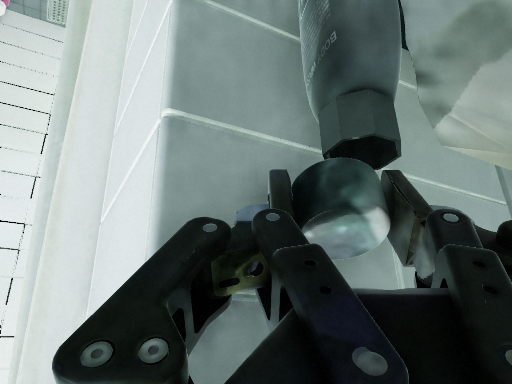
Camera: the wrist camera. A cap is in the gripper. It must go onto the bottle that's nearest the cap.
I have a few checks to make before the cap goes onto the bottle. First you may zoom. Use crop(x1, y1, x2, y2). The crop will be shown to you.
crop(250, 70, 460, 280)
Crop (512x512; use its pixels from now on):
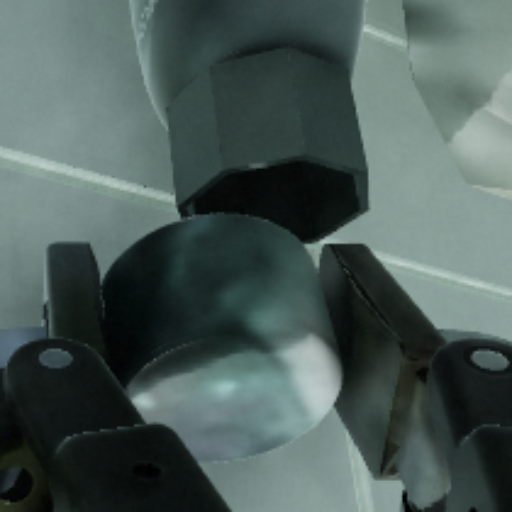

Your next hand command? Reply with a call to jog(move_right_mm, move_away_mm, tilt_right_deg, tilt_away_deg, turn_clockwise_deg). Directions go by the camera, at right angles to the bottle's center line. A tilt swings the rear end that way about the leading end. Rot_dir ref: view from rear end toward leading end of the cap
jog(12.8, -6.8, -4, 16, 0)
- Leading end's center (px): (204, 287)
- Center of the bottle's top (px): (274, 209)
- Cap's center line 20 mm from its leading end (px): (222, 384)
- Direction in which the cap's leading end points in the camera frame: [-0.01, -0.75, 0.66]
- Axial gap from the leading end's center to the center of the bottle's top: 9.1 mm
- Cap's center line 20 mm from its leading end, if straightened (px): (217, 402)
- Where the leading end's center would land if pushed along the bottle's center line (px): (198, 239)
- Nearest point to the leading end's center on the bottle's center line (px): (282, 259)
